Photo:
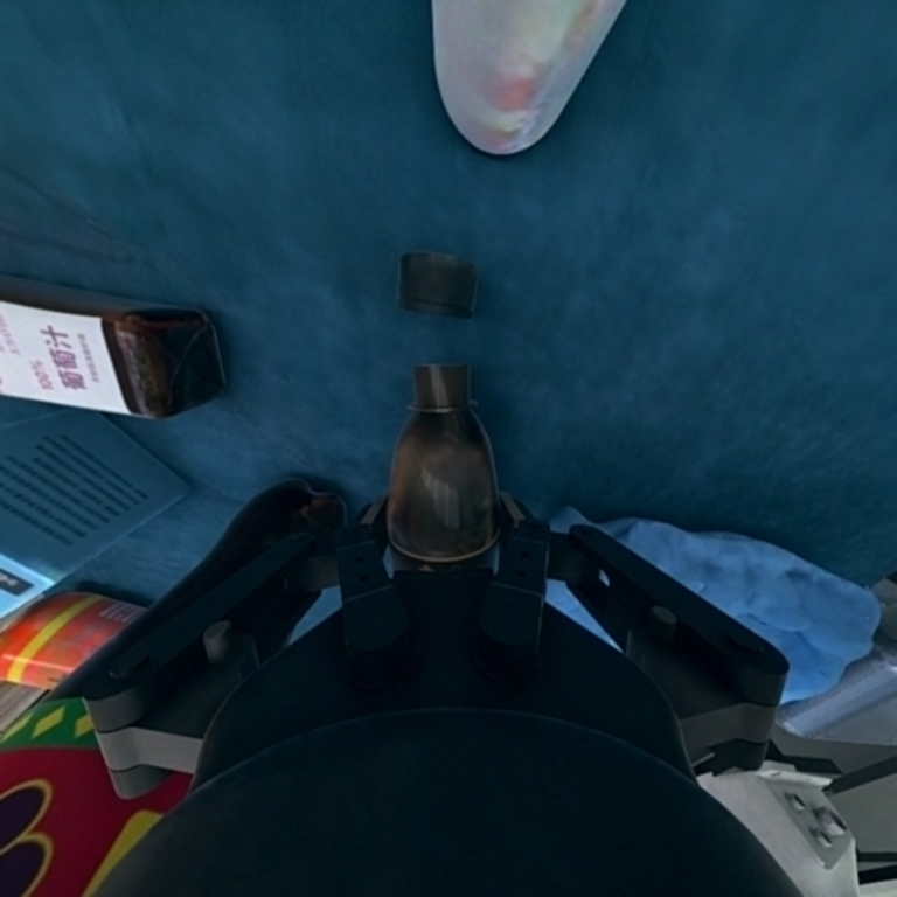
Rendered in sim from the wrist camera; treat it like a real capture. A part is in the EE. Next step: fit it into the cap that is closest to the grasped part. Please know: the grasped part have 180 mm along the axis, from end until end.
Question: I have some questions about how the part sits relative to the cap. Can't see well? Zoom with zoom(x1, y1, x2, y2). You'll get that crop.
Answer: zoom(290, 260, 610, 580)
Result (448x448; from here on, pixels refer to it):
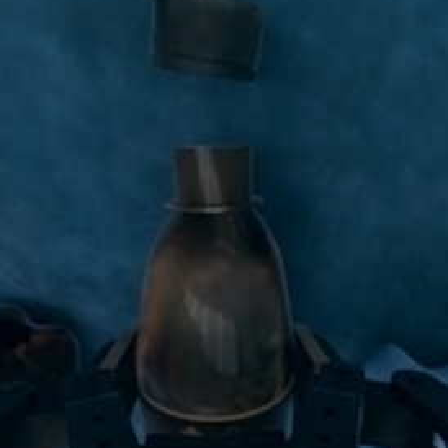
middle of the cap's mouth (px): (202, 75)
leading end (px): (212, 146)
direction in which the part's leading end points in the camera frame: [-0.02, -0.95, -0.31]
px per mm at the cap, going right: 3.5
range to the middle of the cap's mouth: 12.1 cm
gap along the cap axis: 19 mm
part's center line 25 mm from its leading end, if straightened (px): (203, 220)
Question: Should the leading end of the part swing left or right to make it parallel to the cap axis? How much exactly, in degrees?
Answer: 8° right
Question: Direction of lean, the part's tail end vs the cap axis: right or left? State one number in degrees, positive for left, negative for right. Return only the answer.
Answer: -8
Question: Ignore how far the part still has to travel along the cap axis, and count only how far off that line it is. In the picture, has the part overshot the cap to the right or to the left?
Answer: It has overshot to the right.
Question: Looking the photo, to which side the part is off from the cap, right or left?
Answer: Right
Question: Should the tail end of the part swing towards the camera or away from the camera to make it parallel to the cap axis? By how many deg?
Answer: 9° away
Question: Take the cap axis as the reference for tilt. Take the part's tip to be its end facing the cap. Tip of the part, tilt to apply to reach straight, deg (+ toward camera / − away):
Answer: 9°
